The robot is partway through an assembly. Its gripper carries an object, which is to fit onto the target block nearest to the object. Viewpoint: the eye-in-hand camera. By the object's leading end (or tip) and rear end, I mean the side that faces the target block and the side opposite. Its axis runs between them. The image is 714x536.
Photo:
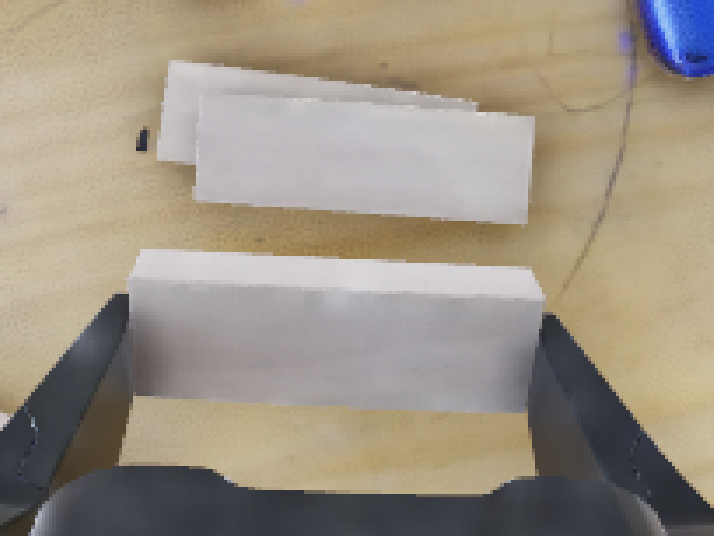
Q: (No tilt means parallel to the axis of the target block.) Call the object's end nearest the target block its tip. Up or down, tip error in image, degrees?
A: Up 15.0°
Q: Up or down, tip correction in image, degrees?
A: Down 15.0°
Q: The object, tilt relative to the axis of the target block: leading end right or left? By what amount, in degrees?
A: 3.7° left
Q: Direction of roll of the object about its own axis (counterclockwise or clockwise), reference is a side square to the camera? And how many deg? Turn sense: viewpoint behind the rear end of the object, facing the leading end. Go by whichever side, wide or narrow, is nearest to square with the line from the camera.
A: 4.8° clockwise
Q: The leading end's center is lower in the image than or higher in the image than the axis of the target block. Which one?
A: lower
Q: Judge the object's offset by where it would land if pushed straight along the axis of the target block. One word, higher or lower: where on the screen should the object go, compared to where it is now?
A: higher
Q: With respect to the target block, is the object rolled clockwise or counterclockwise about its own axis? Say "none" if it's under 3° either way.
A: none
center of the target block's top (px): (363, 158)
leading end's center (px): (334, 316)
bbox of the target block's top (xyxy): [192, 91, 537, 227]
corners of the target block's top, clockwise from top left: (199, 91), (537, 115), (528, 227), (192, 202)
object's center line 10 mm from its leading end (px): (334, 339)
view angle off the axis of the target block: 2.1°
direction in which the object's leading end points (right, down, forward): [-0.05, -0.39, 0.92]
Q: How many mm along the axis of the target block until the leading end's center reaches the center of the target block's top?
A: Unclear when looking along the axis: probably 18 to 39 mm. A look from the side would help.
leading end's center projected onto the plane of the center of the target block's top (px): (340, 292)
